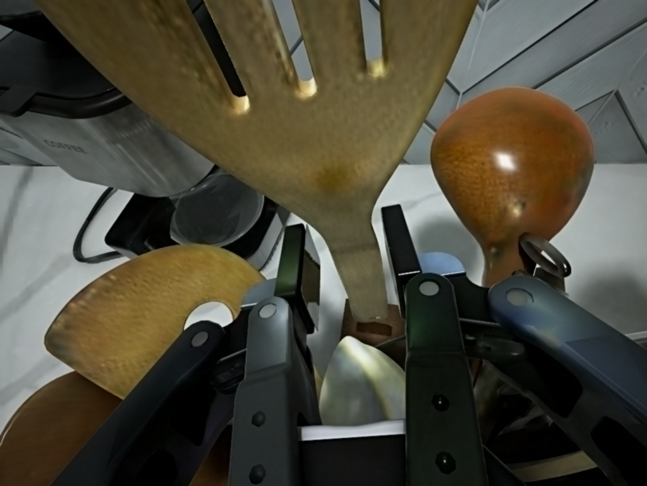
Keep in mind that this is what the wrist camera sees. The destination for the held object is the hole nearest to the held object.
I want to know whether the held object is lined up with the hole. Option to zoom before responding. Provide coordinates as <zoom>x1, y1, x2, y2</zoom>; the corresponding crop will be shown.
<zoom>320, 260, 420, 360</zoom>
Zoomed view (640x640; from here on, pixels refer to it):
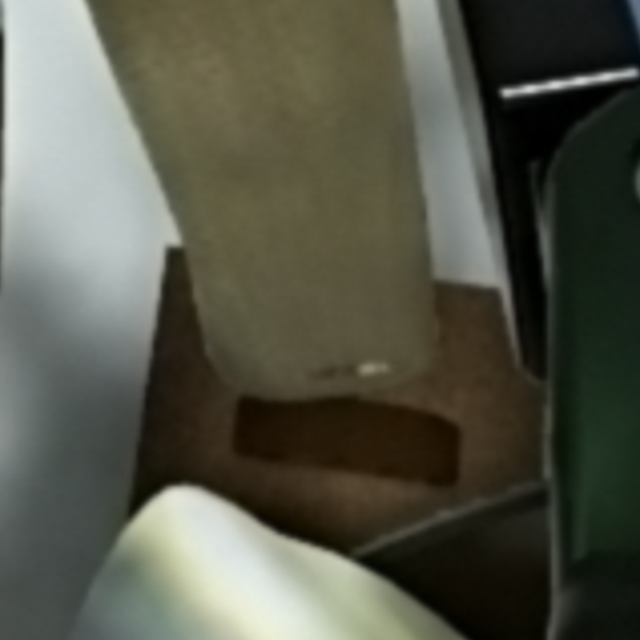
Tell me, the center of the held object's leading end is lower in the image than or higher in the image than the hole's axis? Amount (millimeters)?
higher, 5 mm
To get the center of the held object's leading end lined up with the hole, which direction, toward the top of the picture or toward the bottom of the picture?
down
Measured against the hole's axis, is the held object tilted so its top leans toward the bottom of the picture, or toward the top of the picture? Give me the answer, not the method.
down
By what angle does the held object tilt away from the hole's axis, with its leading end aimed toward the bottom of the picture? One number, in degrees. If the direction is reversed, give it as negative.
-5
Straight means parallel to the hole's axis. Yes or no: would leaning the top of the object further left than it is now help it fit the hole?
no
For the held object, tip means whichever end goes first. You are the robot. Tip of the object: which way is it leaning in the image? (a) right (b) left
a
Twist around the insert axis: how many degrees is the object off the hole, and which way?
14°, counterclockwise
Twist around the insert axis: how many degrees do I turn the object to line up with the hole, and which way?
14°, clockwise
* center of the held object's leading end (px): (338, 375)
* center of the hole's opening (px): (346, 434)
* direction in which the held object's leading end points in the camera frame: [0.20, 0.40, 0.90]
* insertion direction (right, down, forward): [0.12, 0.48, 0.87]
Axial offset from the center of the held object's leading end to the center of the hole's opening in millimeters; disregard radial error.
Hard to tell when looking along the axis: about 8 to 39 mm. A side view would help.
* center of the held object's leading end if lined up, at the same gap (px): (348, 408)
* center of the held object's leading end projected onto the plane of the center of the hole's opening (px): (337, 402)
